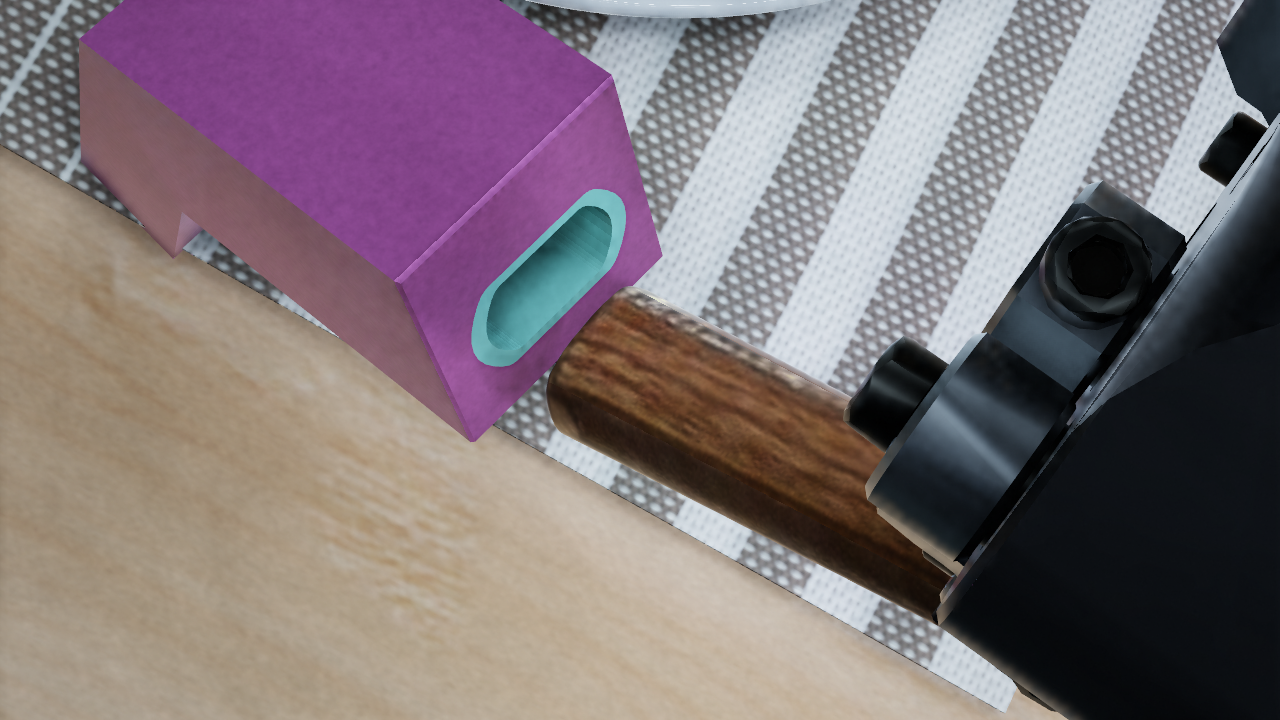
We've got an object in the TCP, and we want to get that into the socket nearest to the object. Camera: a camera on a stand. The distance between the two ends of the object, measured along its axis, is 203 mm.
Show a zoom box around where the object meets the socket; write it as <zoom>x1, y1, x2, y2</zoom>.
<zoom>380, 40, 940, 600</zoom>
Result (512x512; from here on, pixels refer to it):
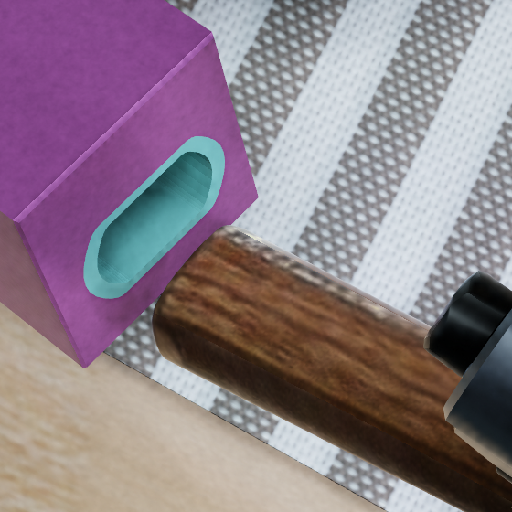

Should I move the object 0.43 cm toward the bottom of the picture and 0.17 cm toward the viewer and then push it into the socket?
No. That move goes the wrong way. Tilt the object's back end 8° toward the bottom of the picture and 5° away from the viewer, pivoting on its leading end. Shift the object 0.43 cm toward the top of the picture and 0.17 cm toward the viewer. Then slide it straight in.

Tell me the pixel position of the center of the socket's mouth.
[155, 218]

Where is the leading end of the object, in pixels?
[190, 285]

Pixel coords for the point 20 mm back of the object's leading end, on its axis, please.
[313, 350]

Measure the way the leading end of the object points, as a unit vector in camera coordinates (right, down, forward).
[-0.76, -0.39, 0.52]

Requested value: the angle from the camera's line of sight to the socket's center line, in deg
60

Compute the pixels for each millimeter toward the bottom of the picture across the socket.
7.9

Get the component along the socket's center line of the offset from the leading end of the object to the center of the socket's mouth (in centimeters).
0.89

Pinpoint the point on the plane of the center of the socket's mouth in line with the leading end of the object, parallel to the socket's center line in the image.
[141, 249]

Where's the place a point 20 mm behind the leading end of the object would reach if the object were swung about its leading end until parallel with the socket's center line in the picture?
[306, 372]

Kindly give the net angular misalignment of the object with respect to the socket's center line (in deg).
9
